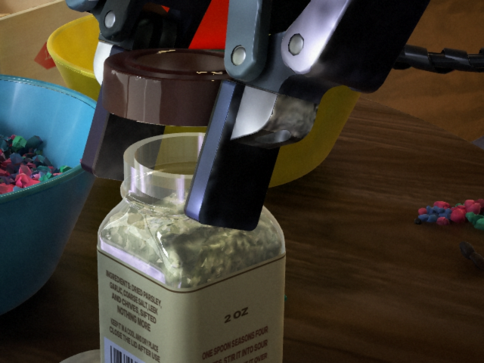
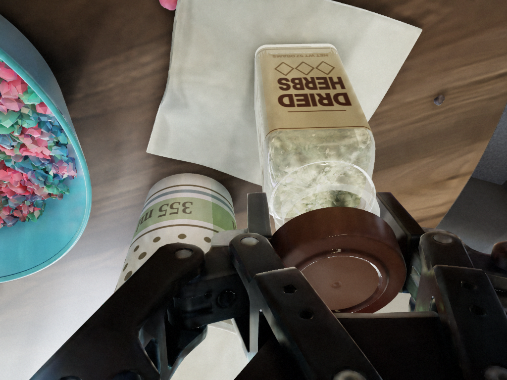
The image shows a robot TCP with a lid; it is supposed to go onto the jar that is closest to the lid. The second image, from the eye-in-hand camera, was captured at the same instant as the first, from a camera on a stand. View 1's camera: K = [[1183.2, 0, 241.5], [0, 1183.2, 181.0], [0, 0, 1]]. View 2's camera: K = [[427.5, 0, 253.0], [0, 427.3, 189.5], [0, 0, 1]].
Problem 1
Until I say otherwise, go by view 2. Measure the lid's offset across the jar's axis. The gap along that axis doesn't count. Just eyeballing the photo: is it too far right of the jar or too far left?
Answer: It's too far left.
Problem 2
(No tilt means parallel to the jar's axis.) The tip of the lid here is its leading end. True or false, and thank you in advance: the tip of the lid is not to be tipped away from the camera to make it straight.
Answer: True
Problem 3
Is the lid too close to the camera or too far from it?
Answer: Too far
